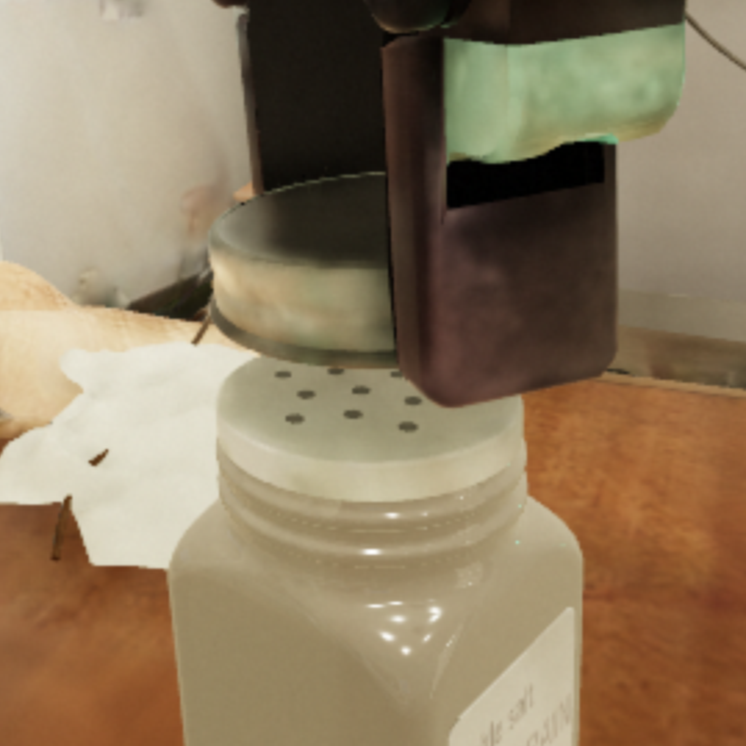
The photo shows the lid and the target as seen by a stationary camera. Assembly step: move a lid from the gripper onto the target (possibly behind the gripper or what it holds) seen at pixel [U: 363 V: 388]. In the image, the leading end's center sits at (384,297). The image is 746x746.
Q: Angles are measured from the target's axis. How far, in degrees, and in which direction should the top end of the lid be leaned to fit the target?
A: 2° to the right

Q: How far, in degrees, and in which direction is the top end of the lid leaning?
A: 2° to the left

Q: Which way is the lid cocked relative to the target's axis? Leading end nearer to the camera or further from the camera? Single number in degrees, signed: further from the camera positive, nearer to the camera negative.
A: 1

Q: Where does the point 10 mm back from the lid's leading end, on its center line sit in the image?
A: (378,222)

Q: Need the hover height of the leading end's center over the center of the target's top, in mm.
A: 13 mm

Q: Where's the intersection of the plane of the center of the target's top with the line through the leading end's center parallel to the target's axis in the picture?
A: (387,388)

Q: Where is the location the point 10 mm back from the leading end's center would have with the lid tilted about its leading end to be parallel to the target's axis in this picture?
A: (381,221)
